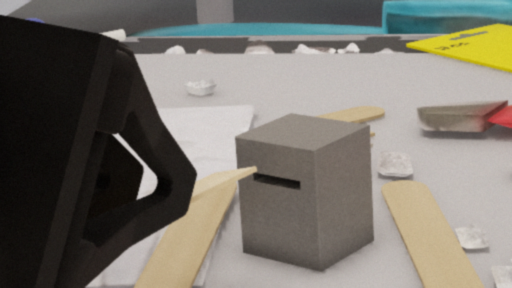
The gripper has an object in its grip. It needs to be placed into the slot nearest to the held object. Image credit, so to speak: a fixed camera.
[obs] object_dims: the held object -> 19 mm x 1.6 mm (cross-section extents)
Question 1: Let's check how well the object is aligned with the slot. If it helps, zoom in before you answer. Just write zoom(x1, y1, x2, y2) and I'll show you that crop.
zoom(150, 70, 340, 260)
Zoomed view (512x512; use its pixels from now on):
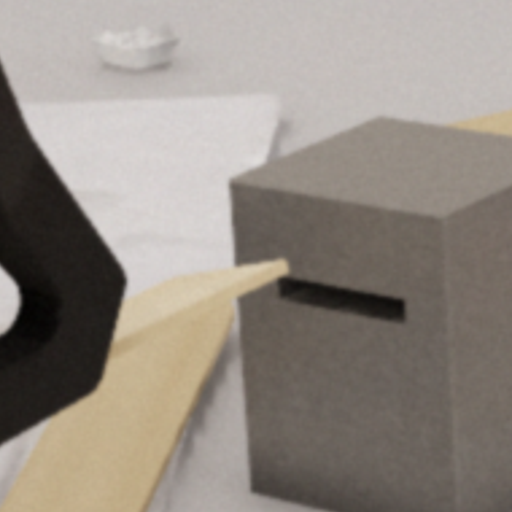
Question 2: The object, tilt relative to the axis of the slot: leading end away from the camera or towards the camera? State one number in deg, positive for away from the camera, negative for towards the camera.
-1
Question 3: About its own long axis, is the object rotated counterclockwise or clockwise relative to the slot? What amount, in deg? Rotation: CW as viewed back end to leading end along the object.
Counterclockwise, 16°
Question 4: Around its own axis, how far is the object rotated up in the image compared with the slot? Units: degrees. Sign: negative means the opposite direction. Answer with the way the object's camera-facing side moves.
16
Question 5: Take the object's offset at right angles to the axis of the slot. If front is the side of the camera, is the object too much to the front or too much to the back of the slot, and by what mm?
Too much to the front, 6.3 mm.
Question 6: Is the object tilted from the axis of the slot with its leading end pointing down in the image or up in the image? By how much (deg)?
Up, 1°
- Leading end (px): (230, 274)
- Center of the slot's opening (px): (341, 299)
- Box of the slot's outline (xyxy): [277, 275, 406, 324]
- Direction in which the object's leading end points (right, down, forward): [0.62, -0.29, 0.73]
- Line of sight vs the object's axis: 45°
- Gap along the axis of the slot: 23.3 mm
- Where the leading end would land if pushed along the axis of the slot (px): (345, 222)
